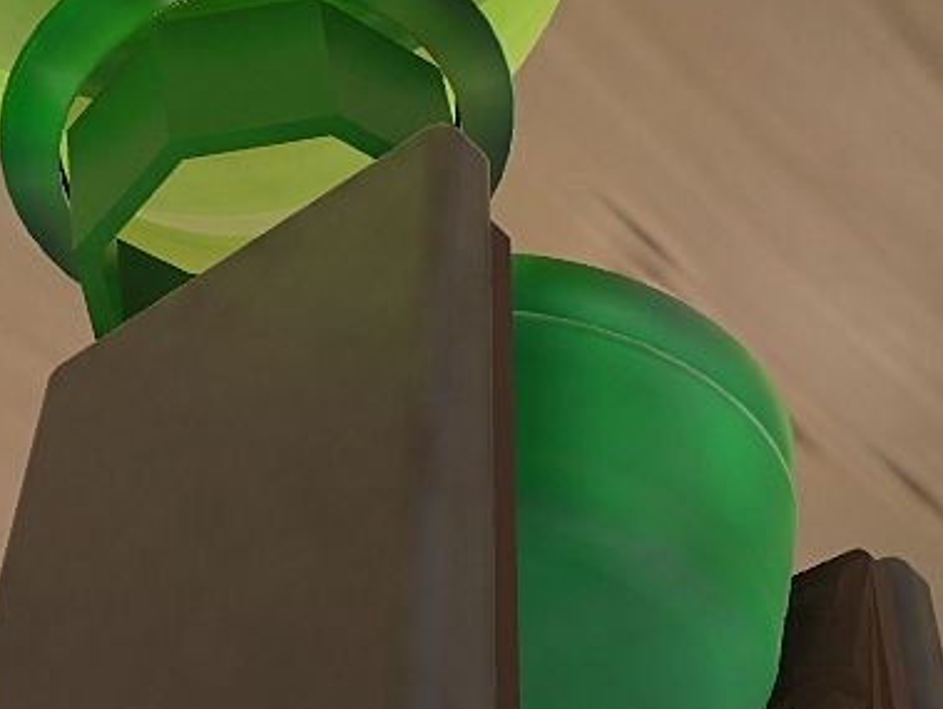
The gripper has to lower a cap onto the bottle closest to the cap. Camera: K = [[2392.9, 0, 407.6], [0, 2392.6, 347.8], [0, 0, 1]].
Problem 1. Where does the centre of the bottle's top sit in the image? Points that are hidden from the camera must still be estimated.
[282, 282]
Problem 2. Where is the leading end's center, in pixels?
[525, 432]
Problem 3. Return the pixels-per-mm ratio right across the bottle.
17.1
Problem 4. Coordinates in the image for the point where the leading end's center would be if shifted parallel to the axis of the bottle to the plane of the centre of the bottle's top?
[482, 258]
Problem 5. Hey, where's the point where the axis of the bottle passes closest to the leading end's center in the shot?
[309, 459]
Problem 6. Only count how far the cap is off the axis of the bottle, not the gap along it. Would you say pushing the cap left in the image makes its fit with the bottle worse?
No
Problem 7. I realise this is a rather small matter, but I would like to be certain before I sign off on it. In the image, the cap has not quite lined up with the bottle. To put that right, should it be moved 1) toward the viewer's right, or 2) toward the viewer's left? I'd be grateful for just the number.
2
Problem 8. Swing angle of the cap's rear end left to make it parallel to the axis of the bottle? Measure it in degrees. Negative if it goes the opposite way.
-19
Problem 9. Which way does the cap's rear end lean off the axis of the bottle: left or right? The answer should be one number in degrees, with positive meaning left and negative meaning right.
19
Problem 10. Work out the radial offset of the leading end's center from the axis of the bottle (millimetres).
11.9 mm
